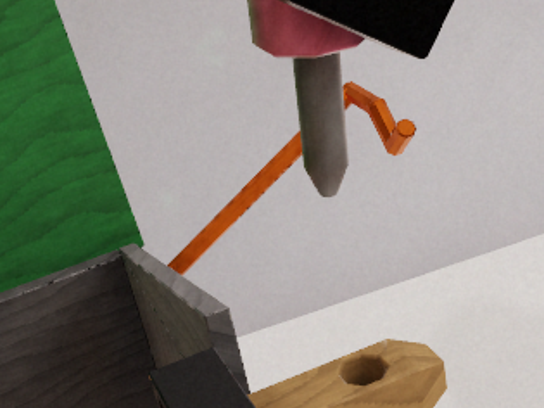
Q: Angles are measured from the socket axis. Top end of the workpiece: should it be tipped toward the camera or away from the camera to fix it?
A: toward

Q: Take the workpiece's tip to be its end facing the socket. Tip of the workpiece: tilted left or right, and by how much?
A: Left by 4°
